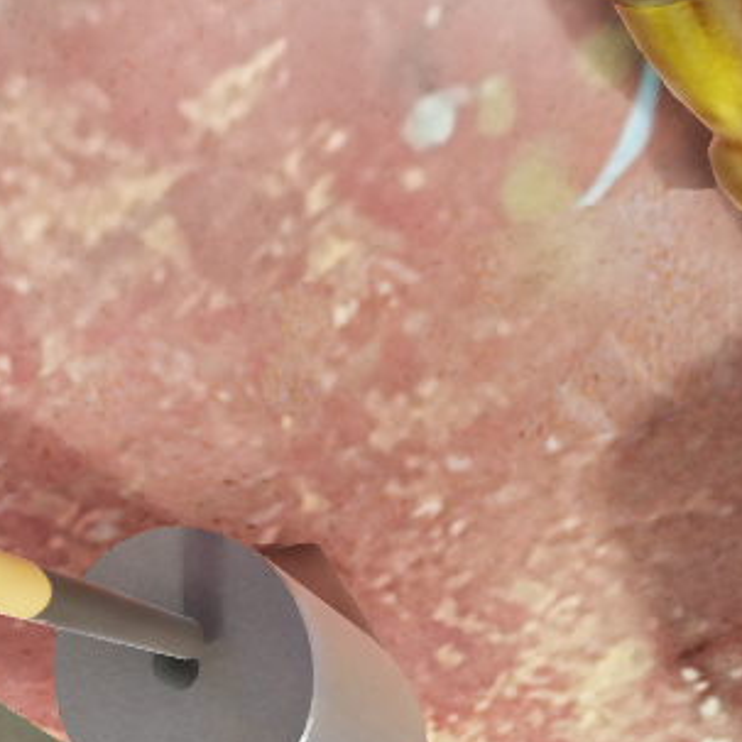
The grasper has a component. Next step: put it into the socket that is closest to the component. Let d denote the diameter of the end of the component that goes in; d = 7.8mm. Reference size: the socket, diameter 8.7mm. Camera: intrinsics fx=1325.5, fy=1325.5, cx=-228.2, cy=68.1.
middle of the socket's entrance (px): (175, 664)
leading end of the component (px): (191, 639)
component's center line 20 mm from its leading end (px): (132, 621)
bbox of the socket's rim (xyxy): [152, 638, 199, 690]
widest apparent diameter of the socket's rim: 53 px
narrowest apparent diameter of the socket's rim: 47 px
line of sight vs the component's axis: 28°
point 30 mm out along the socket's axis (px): (96, 618)
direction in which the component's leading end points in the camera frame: [0.68, 0.41, 0.61]
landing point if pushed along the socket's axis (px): (201, 646)
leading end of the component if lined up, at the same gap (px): (164, 658)
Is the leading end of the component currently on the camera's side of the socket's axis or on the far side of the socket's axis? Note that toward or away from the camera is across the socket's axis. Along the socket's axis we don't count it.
camera's side
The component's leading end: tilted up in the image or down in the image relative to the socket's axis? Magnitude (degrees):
7° up
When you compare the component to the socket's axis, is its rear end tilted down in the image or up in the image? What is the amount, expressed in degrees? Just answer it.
7° down
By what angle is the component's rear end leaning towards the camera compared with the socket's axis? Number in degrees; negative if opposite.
-1
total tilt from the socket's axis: 7°
